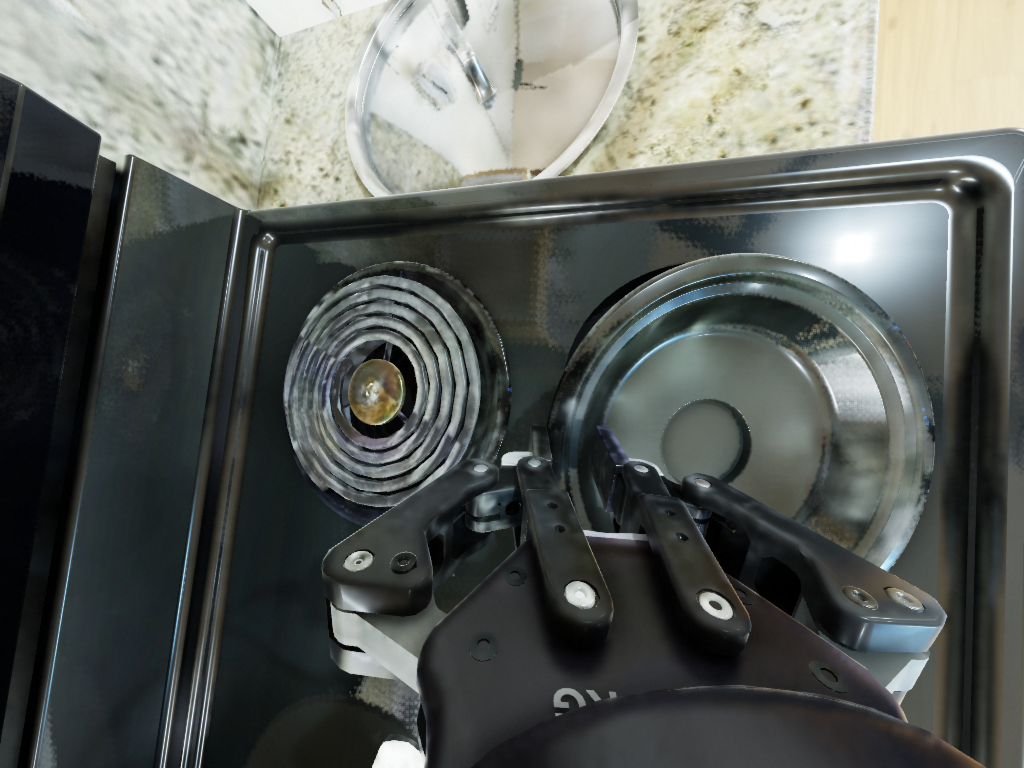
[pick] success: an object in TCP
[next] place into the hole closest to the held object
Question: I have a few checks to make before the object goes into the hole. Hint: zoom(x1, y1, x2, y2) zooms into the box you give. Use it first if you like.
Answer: zoom(410, 168, 1010, 768)
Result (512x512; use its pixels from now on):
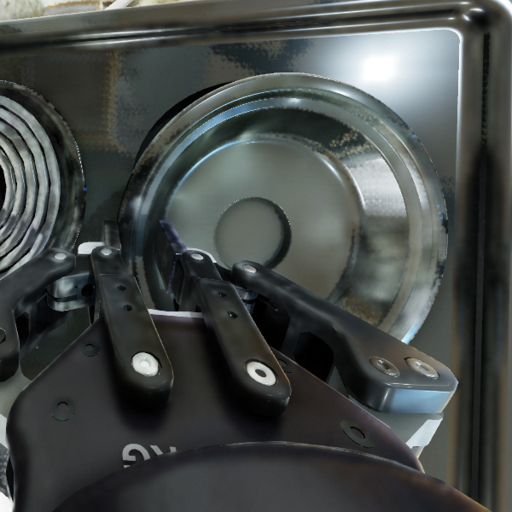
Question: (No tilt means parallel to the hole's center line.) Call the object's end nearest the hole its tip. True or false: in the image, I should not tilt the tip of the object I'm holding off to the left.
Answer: True
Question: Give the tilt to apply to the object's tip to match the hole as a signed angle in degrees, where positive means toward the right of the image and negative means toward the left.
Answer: +20°
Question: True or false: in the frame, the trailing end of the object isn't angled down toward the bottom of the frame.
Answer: False
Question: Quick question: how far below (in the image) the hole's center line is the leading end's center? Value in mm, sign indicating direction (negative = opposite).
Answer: +32.1
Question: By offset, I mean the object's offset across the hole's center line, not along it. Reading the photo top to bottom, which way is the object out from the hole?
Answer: Toward the bottom
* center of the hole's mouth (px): (241, 188)
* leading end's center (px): (248, 234)
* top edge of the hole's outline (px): (236, 80)
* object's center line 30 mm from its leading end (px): (279, 249)
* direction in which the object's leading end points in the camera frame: [-0.03, -0.10, 0.99]
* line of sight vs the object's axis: 33°
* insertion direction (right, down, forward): [0.32, 0.08, 0.94]
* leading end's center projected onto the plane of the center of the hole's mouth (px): (240, 231)
